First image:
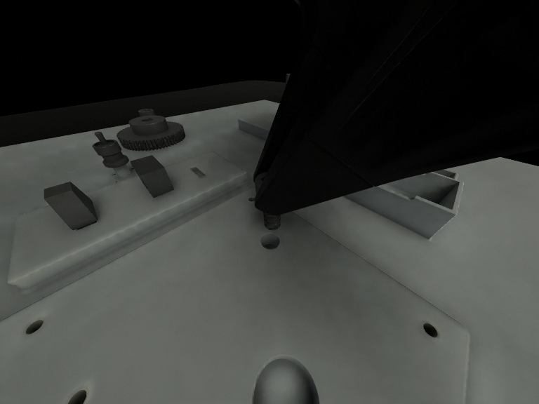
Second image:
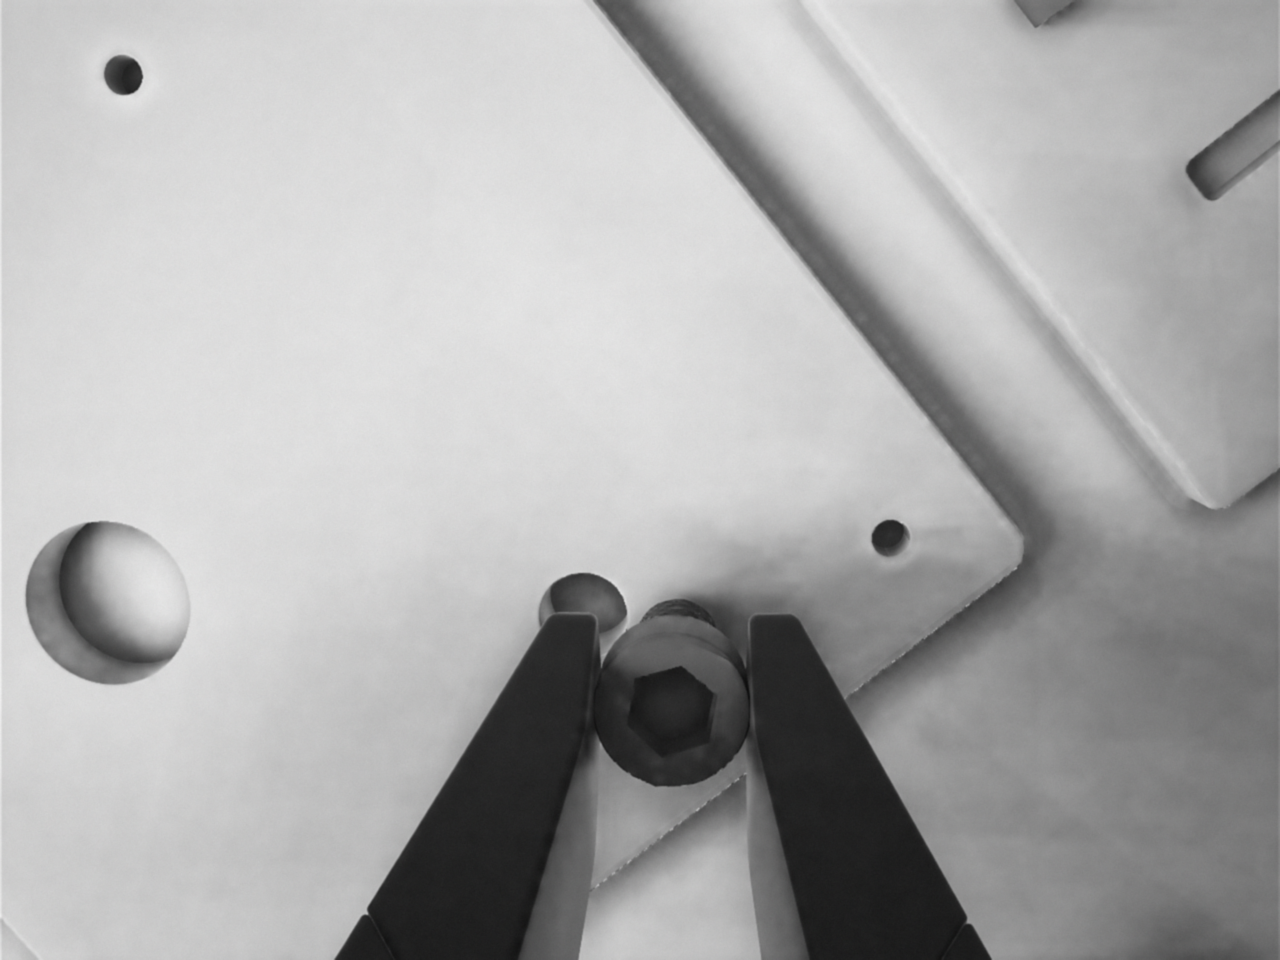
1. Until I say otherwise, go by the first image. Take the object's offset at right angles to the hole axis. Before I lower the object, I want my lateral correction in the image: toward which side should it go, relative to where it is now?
The left.
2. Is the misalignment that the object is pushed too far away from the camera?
Yes
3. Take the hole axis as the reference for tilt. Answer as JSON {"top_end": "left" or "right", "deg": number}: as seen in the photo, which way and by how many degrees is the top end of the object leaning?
{"top_end": "left", "deg": 4}
